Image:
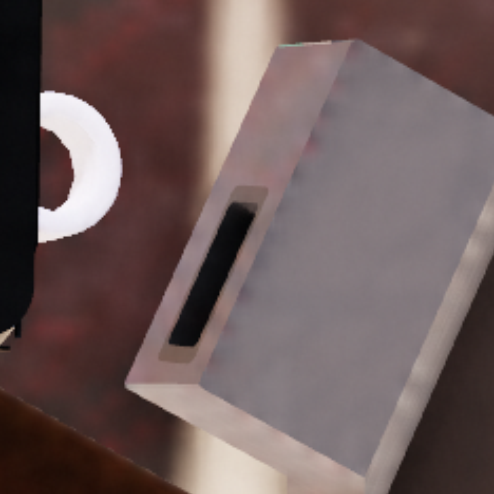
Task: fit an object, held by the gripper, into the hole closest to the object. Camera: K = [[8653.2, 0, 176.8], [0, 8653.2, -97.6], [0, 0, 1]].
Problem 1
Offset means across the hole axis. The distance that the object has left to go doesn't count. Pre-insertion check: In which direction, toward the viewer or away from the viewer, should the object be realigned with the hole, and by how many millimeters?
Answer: Toward the viewer, 6.3 mm
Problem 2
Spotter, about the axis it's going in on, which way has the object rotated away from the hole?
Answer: Counterclockwise
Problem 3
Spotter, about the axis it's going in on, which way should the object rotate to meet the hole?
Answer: Clockwise
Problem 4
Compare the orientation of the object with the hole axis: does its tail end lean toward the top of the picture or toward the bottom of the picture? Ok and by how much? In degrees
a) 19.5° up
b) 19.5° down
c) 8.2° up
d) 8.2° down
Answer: b
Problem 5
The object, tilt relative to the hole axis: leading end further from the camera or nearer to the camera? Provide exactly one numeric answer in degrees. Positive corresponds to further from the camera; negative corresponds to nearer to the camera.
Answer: 5.2
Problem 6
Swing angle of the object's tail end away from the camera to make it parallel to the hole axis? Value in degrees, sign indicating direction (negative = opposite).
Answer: 5.2
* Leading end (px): (110, 175)
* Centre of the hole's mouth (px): (213, 274)
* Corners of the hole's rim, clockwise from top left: (230, 202), (261, 201), (196, 346), (165, 346)
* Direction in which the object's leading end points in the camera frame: [0.90, 0.13, 0.43]
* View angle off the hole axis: 67.7°
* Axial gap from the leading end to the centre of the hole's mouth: 1.51 cm
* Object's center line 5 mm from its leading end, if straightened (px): (76, 156)
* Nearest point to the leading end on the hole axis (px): (110, 216)
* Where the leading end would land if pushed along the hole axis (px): (213, 232)
